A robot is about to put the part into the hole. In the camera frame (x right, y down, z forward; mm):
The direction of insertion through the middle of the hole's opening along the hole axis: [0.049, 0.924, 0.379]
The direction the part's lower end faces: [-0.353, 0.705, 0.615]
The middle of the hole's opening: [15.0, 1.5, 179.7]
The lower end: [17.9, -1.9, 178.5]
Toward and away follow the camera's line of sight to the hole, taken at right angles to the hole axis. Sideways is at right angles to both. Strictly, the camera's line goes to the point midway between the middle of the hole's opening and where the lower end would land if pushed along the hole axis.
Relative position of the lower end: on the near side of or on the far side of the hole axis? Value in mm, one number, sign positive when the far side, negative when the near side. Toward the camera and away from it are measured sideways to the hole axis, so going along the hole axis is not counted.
0.5
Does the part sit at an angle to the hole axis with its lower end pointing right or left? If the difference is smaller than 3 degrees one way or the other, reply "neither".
Left
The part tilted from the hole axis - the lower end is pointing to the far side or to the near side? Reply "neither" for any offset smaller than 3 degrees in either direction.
Far side
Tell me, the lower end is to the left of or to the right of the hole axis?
Right
